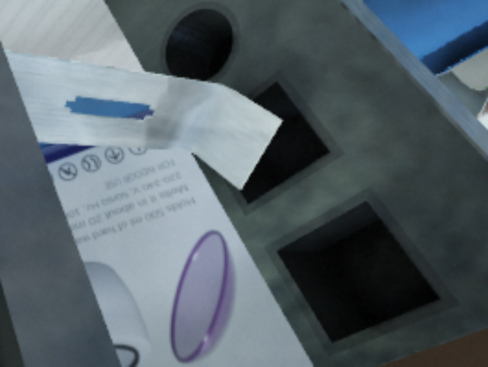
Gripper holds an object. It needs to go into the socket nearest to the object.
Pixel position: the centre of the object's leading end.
(233,136)
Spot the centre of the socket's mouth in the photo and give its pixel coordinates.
(262,143)
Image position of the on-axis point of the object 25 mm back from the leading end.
(159,130)
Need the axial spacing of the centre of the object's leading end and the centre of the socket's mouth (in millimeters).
12.8
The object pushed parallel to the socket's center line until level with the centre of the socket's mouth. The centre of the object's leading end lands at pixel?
(259,142)
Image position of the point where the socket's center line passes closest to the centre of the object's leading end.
(235,136)
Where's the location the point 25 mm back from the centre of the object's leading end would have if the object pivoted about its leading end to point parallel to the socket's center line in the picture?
(170,120)
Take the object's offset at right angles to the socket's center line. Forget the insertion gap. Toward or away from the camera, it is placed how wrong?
Too far away from the camera
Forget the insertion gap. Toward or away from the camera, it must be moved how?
Toward the camera
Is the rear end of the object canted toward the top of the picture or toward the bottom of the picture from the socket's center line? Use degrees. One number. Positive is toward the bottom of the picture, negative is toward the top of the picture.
5.8
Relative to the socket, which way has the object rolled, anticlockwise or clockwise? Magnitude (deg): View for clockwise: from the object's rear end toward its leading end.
21.3° anticlockwise
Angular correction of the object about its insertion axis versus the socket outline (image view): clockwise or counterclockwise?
clockwise
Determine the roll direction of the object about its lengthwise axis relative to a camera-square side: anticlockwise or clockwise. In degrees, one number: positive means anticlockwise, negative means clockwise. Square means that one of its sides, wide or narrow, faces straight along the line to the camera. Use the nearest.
-27.1
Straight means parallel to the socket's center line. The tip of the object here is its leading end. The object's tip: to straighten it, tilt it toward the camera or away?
Away, by 5.3°.
